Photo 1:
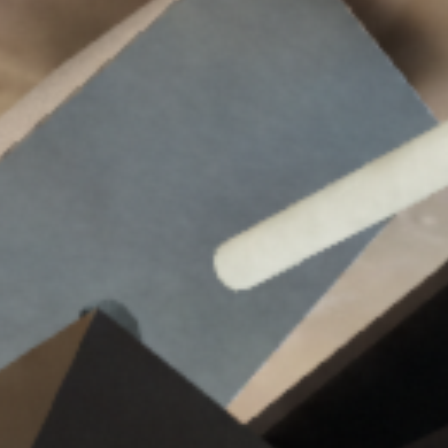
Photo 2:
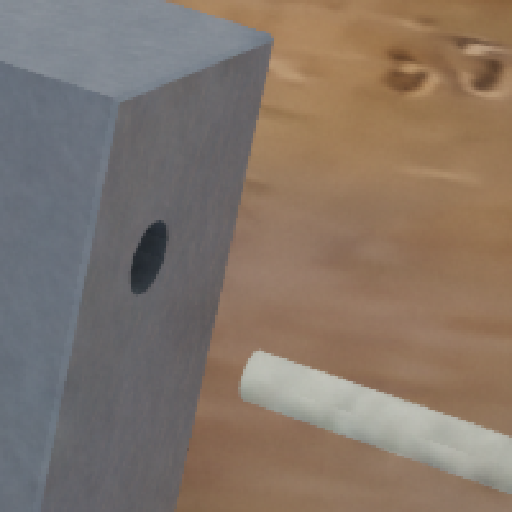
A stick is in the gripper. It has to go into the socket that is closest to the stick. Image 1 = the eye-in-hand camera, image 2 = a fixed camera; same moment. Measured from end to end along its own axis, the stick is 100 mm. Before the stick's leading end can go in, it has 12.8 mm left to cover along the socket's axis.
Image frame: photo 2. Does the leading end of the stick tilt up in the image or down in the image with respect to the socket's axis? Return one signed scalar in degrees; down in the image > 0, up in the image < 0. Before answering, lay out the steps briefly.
Leading end at [251, 375]
20 mm back along its center line: [452, 445]
If it were straight, that would be at [451, 446]
The difference has a component of 1.3 px up in the image
At about 11.29 px/mm, that's 1.3 / 11.29 = 0.1 mm
Its back end leans asin(0.1 / 20) = 0° that way
So: 0

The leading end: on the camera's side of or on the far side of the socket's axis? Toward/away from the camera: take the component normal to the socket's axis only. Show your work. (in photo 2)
Photo 2: leading end at [251, 375], socket at [148, 257]
Photo 1: leading end at [235, 265], socket at [109, 334]
Let g be the gap along the axis, d the offset away from photo 2's camera, and s the offset downward in photo 2
s ≈ 7.0 mm
In photo 2 it looks 12.3 mm out along the axis: 0.93 g + 0.37 d = 12.3
In photo 1 it looks -0.2 mm across the axis (down is positive): -0.99 d + 0.11 s = -0.2
Solving: g = 12.8 mm, d = 1.0 mm
So: far side

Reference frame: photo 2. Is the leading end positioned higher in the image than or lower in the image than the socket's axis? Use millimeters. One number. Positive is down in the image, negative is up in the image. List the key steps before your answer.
Leading end at [251, 375], socket at [148, 257]
Gap along the axis ≈ 12.8 mm
Pushed straight in, it lands at [127, 331]
Its miss has a component of 76.6 px down in the image
Scale that way ≈ 10.9 px/mm
Offset = 76.6 / 10.9 = 7.0 mm
So: 7.0

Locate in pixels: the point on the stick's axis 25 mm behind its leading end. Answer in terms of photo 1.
[400, 177]

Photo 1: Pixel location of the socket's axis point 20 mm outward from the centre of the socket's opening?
[228, 271]

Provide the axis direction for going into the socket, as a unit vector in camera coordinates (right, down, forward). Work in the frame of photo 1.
[-0.56, 0.38, 0.74]

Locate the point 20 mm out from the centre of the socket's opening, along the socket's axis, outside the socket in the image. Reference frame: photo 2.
[345, 325]

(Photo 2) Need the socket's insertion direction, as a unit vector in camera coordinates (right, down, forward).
[-0.86, -0.33, 0.39]

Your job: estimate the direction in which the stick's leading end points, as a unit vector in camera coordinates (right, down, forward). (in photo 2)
[-0.86, -0.32, 0.39]

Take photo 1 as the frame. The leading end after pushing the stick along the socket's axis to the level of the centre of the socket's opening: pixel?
[160, 305]
